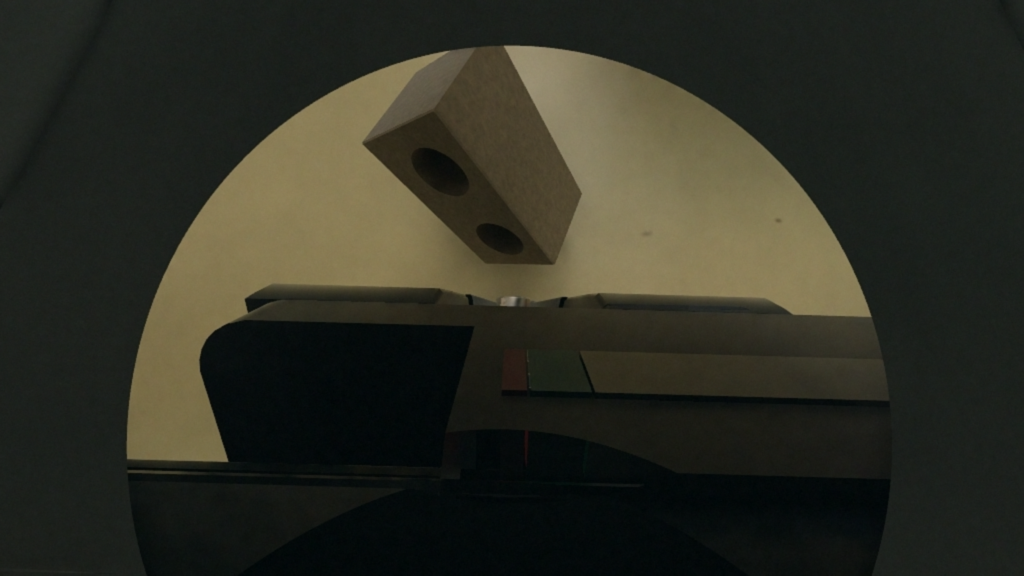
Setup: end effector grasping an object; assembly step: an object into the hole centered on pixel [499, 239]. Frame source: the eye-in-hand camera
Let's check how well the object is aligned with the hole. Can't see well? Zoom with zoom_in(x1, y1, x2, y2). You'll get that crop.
zoom_in(450, 190, 620, 360)
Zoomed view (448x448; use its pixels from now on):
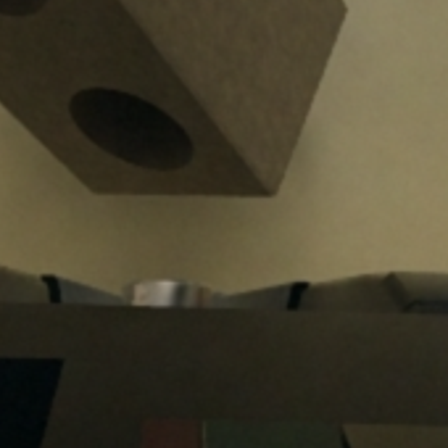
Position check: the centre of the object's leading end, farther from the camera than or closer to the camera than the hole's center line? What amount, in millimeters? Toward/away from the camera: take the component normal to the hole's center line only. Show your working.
Leading end at [167, 285], hole at [130, 131]
Gap along the axis ≈ 13.6 mm
Pushed straight in, it lands at [203, 200]
Its miss has a component of 32.7 px farther from the camera
Scale that way ≈ 3.43 px/mm
Offset = 32.7 / 3.43 = 9.5 mm
=> Farther, 9.5 mm
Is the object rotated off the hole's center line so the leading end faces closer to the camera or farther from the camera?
Closer
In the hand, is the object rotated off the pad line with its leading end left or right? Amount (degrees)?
Can't tell exactly from this view: probably between 24° left and 15° right. I'd look again from closer, or from another side.
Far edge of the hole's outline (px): [121, 160]
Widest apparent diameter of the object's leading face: 94 px
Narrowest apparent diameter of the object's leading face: 12 px
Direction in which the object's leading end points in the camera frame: [0.02, -0.99, 0.16]
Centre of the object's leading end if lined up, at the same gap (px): [88, 221]
